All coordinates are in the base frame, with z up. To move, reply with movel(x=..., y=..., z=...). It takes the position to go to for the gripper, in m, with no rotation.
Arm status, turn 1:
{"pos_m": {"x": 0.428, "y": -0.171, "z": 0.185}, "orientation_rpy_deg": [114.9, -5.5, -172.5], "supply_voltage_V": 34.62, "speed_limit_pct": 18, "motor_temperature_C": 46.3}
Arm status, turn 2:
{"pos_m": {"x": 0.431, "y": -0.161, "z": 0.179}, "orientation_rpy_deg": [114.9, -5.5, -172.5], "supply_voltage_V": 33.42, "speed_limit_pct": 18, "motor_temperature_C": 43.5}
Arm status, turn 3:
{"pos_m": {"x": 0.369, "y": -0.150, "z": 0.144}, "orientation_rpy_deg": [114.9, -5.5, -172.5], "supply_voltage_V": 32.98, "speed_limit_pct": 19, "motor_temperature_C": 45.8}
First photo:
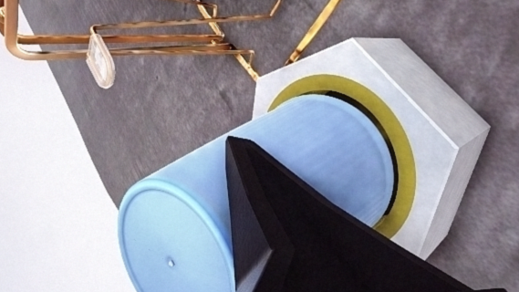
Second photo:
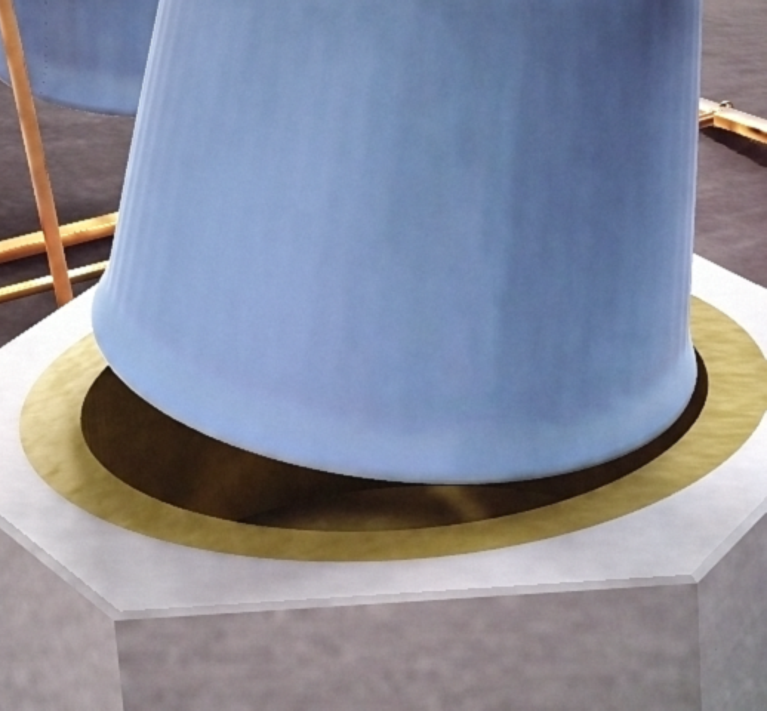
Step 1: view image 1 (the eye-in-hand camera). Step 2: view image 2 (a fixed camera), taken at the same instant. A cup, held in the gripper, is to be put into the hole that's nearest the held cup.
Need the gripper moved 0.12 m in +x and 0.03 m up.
movel(x=0.489, y=-0.150, z=0.174)
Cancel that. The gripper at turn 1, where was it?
{"x": 0.428, "y": -0.171, "z": 0.185}
